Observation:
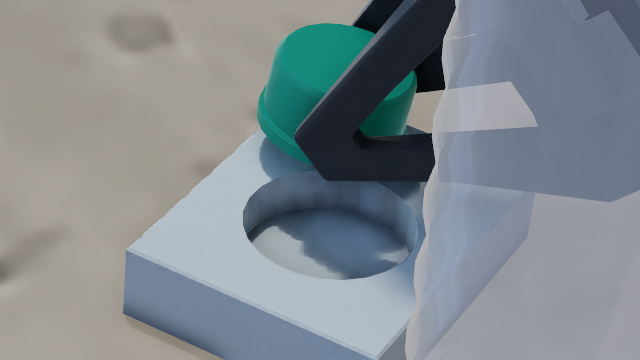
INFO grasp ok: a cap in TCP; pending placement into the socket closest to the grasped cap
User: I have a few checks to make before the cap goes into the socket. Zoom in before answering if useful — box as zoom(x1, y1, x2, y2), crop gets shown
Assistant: zoom(160, 20, 500, 360)
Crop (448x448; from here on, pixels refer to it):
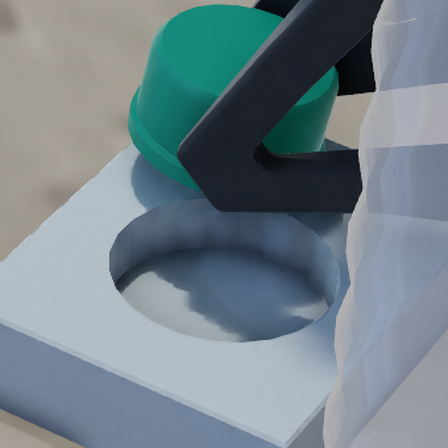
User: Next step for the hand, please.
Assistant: Tilt the cap's tail end 8° left, pivoting on its bottom. Shift the cap 2.6 mm right and 28.1 mm towards the camera. Then push it straight in.
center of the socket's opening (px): x=224, y=268
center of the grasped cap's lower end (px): x=225, y=138
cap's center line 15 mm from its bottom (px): x=243, y=72
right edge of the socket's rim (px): x=340, y=281
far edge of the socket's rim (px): x=232, y=199
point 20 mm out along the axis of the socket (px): x=235, y=178
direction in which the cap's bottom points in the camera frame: [-0.22, 0.78, 0.59]
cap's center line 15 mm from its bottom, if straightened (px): x=232, y=71
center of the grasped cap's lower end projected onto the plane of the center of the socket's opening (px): x=220, y=174
